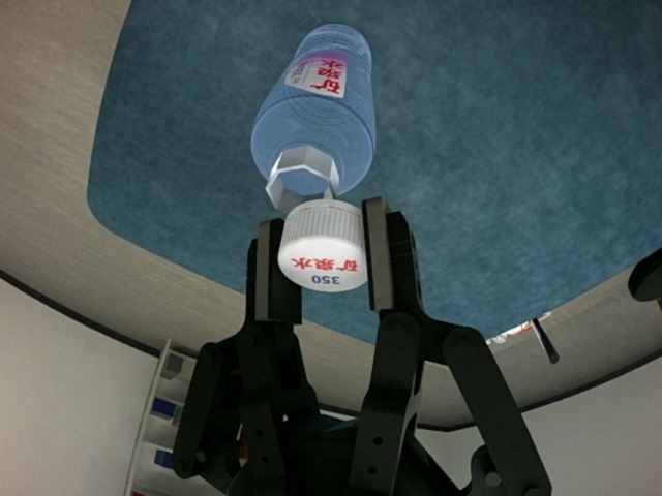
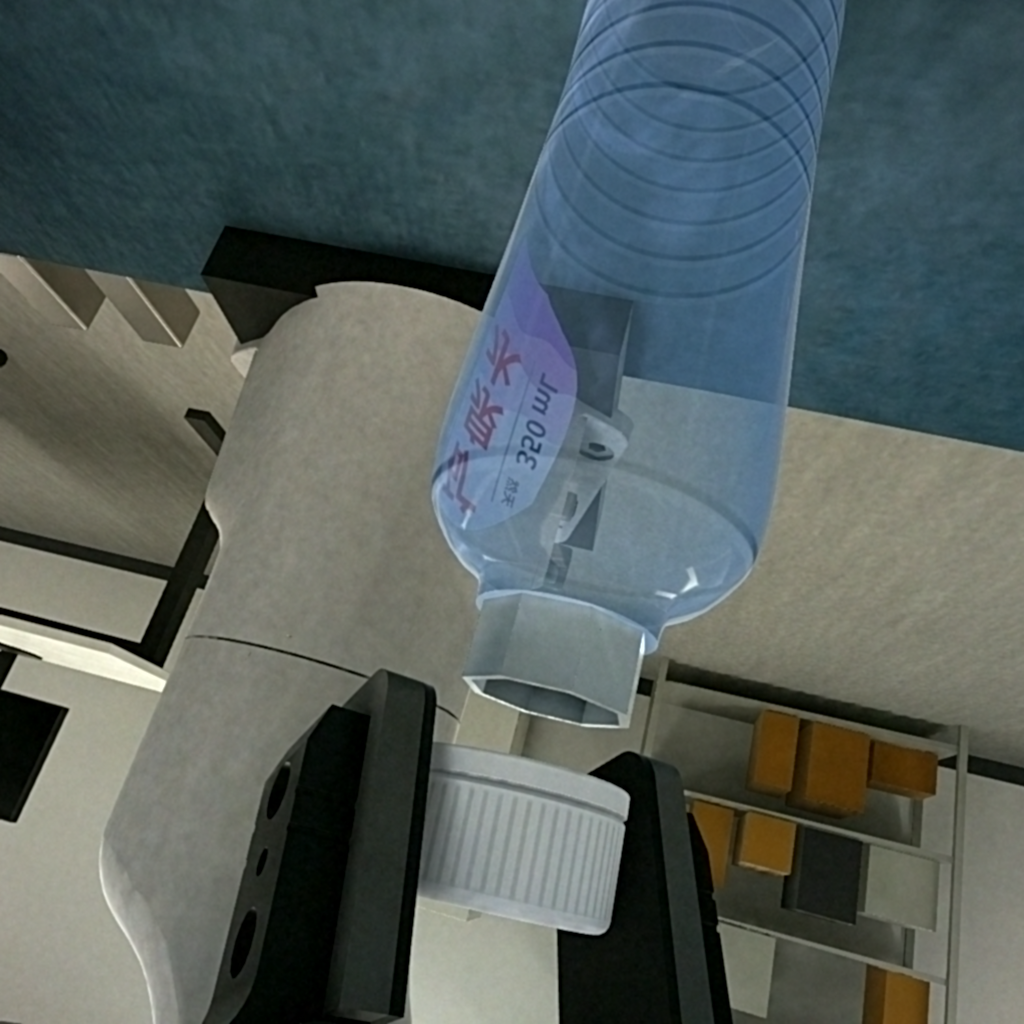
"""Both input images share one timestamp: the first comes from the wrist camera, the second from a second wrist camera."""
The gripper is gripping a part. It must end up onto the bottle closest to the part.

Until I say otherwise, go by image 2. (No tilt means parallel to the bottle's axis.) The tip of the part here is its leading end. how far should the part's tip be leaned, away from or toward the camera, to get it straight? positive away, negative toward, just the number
-1.7°

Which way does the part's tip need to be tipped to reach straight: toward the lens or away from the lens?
Toward the lens, by 1.7°.

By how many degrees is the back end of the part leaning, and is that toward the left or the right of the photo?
3.0°, toward the right.

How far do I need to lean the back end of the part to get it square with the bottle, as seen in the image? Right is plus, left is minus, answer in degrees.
-3.0°

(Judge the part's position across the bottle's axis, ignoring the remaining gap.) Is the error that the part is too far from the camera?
No

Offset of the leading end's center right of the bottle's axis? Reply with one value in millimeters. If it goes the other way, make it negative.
-3.0

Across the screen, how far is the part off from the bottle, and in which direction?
3.0 mm to the left

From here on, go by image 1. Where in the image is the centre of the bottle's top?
(300, 193)

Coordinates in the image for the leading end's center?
(329, 230)

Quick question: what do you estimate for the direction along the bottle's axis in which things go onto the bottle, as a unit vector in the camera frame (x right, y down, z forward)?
[0.09, -0.76, 0.65]

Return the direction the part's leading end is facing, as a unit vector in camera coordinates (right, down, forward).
[0.10, -0.79, 0.60]

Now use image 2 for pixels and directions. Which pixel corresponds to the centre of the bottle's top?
(546, 703)

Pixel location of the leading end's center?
(508, 771)

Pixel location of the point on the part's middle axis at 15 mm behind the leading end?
(484, 891)

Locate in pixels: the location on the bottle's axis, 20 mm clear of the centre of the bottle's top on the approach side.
(514, 836)

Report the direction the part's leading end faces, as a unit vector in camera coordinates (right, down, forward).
[0.20, -0.89, 0.41]

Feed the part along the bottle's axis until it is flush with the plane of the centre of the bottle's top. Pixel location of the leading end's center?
(531, 681)

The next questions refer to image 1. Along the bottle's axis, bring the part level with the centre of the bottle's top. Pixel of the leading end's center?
(332, 207)
